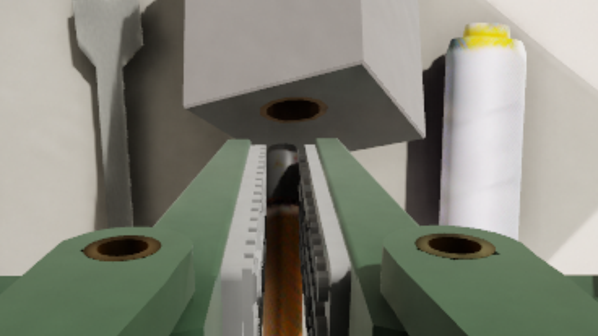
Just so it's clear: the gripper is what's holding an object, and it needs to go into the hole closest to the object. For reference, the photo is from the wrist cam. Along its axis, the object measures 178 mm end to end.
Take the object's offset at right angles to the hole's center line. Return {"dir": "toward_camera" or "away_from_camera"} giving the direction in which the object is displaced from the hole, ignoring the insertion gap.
{"dir": "away_from_camera"}
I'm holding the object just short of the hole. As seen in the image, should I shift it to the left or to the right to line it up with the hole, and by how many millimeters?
To the right, 2.5 mm
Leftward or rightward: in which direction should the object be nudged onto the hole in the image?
Rightward
